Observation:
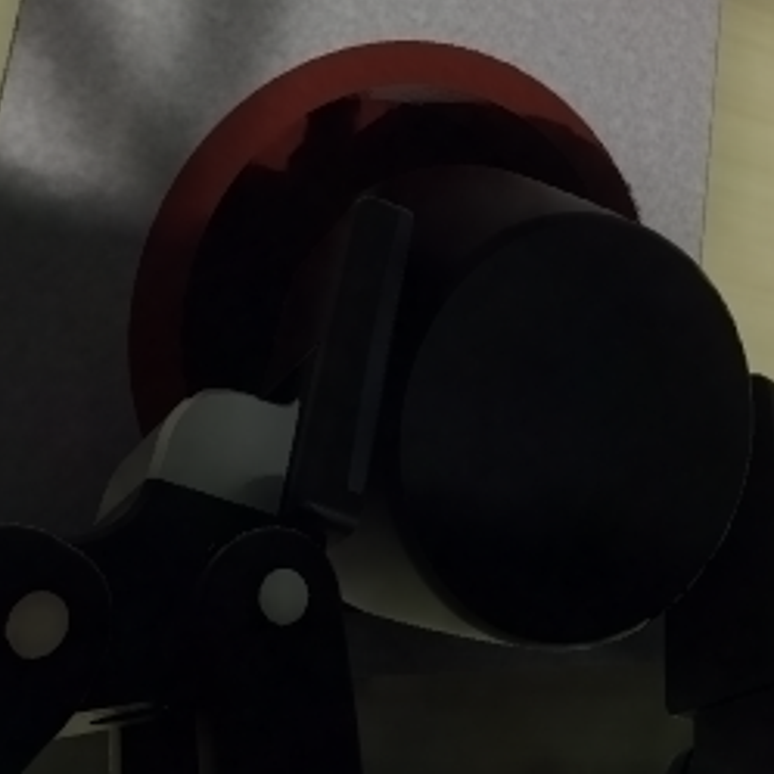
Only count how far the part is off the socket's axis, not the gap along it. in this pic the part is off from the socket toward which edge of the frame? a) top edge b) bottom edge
b

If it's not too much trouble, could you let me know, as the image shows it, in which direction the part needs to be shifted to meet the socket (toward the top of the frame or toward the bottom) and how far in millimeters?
Toward the top of the frame, 7.9 mm

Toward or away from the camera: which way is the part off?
Away from the camera

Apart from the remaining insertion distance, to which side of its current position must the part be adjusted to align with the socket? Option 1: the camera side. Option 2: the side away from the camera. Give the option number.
1
